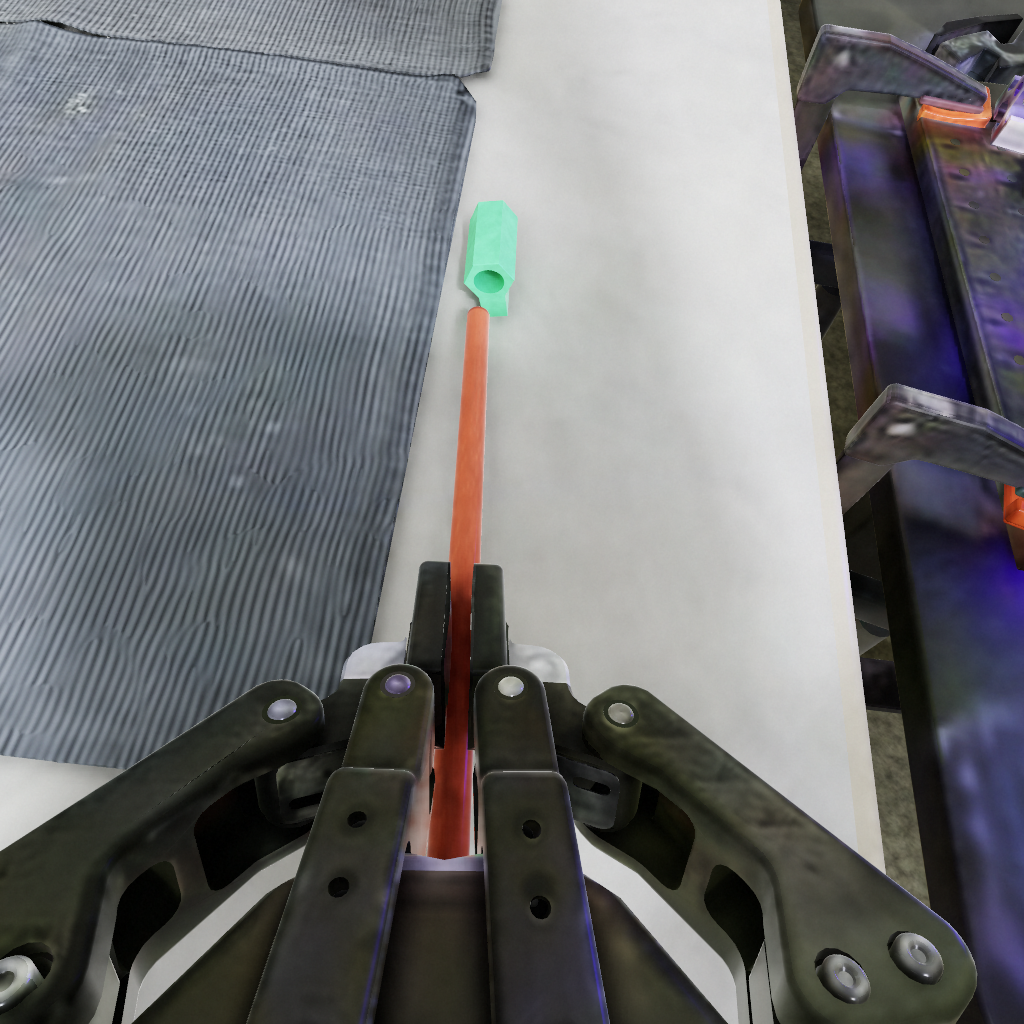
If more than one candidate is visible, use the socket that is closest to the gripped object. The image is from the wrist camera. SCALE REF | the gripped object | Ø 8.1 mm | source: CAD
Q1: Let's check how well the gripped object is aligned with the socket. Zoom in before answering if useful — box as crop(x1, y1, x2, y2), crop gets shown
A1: crop(380, 220, 580, 420)
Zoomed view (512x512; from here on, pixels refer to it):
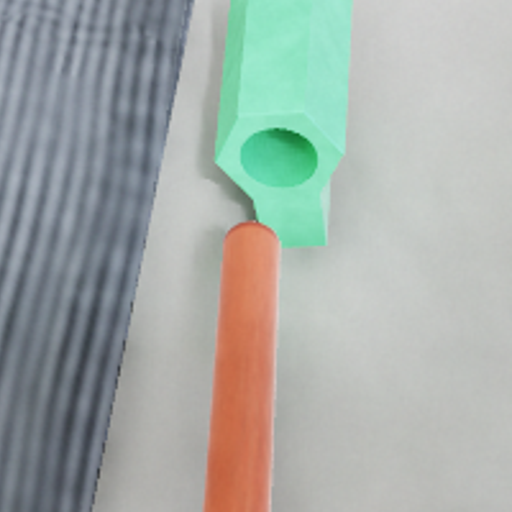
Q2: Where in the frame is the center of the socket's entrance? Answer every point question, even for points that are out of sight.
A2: (279, 158)
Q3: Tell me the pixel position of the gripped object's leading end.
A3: (251, 244)
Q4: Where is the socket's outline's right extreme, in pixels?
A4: (318, 162)
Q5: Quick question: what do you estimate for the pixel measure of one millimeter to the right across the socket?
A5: 6.7
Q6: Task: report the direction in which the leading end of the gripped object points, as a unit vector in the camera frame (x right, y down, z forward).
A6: [0.00, -0.76, 0.66]
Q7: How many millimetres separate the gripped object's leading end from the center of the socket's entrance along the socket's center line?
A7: 22.4 mm
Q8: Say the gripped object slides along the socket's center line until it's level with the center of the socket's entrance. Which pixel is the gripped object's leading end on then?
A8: (261, 129)
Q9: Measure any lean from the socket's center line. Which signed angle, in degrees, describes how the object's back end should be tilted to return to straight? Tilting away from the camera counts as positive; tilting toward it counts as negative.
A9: +14°
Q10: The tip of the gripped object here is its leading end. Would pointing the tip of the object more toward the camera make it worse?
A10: No
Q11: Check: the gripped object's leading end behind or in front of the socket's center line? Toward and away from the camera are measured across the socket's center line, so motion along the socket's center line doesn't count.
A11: In front
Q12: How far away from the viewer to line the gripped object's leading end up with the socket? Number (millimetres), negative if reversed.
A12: 5.4
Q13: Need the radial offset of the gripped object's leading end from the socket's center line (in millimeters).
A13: 6.1 mm
